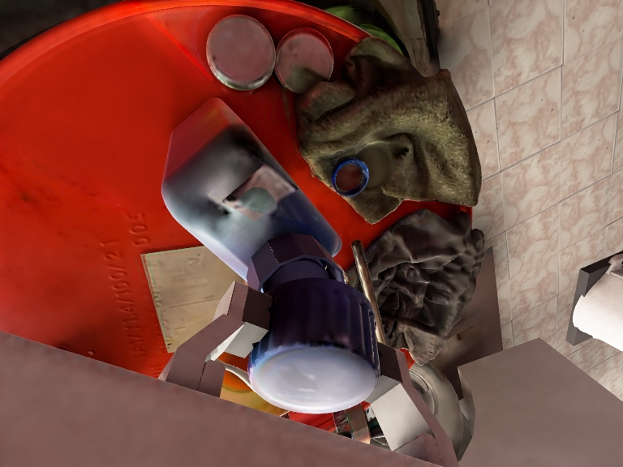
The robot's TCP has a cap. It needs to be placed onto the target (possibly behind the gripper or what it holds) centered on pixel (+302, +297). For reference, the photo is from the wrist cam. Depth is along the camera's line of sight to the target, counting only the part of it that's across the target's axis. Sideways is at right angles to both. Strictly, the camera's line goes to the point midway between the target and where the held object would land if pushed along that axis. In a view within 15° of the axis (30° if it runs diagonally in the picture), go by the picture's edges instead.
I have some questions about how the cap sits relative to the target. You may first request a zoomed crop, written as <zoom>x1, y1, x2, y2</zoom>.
<zoom>230, 190, 450, 410</zoom>
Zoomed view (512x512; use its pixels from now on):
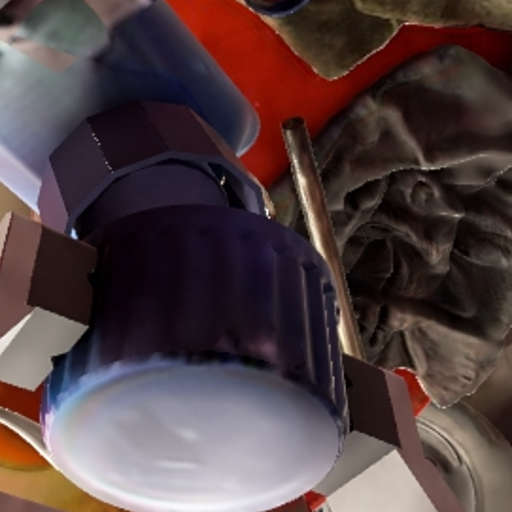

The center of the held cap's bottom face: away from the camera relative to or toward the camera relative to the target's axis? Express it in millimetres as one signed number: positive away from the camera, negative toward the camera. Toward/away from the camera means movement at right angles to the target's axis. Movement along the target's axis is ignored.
-0.1

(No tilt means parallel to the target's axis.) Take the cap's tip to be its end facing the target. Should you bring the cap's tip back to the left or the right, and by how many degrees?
The left, 21°

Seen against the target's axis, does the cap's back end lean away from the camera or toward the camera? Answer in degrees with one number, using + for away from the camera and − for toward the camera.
4

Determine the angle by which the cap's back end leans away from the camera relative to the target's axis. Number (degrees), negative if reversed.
4

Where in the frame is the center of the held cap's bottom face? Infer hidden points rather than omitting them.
(195, 305)

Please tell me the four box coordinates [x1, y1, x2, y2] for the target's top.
[58, 152, 268, 337]

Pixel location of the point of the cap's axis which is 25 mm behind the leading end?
(194, 439)

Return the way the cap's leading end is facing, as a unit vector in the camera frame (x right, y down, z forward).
[0.02, -0.60, 0.80]

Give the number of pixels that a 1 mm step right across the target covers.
5.3

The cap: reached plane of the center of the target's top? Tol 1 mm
No

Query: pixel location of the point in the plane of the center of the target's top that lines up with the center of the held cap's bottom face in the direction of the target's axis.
(167, 249)

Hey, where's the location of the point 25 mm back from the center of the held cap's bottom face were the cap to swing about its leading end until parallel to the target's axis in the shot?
(249, 411)
